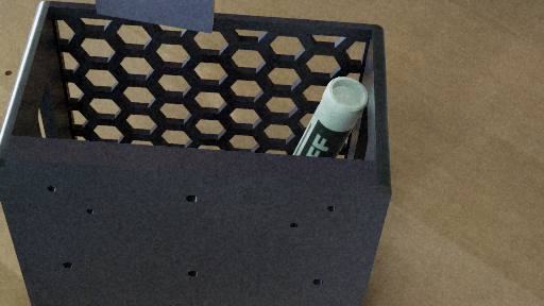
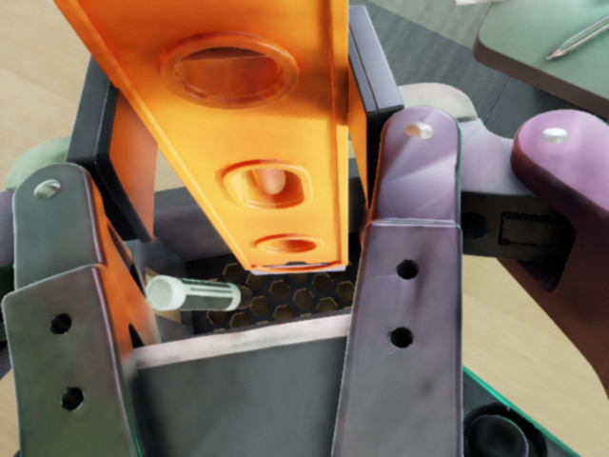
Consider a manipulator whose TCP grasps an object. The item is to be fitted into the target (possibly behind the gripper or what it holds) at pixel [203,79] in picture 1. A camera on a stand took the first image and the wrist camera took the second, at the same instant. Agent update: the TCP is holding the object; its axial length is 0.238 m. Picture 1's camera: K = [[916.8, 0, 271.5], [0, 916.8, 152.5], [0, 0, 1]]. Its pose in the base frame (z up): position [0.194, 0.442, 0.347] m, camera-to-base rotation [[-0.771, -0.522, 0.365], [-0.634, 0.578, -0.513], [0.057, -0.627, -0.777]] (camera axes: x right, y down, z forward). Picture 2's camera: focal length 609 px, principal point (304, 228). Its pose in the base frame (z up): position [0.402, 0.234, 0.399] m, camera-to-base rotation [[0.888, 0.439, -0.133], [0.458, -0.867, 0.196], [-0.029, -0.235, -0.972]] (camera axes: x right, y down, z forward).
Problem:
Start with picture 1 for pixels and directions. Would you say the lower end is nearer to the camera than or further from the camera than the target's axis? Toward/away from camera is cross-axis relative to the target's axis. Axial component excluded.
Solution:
Further
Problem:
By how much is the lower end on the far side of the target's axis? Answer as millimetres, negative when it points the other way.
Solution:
12.6
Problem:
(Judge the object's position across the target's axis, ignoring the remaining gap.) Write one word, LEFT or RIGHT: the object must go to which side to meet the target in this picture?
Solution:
RIGHT
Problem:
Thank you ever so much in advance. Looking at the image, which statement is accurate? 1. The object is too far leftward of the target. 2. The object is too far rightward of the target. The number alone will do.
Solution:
1
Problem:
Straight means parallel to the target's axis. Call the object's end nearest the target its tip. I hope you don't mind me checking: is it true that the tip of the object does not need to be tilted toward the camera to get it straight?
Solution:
No
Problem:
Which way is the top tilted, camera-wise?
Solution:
Toward the camera.
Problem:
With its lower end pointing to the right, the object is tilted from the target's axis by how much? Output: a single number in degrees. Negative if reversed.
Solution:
0
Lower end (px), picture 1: (155, 15)
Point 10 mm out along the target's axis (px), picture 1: (203, 59)
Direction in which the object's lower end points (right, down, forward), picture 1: [-0.07, 0.61, 0.79]
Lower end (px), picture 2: (298, 263)
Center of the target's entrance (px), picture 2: (261, 256)
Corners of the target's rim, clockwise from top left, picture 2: (129, 215), (372, 173), (399, 299), (143, 344)
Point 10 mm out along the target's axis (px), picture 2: (259, 252)
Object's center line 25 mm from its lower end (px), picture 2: (295, 251)
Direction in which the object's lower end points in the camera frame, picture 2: [0.04, 0.26, 0.97]
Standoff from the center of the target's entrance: 20.0 mm
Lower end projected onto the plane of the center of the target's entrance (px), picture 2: (300, 270)
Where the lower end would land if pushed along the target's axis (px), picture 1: (158, 55)
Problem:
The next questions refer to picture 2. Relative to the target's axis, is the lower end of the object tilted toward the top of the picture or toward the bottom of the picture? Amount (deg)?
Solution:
1° down
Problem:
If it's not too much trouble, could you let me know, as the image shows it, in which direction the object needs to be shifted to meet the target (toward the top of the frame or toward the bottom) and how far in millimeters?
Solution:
Toward the top of the frame, 7.3 mm
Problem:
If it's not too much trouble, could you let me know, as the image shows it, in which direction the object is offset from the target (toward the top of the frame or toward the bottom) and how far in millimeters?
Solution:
Toward the bottom of the frame, 7.3 mm
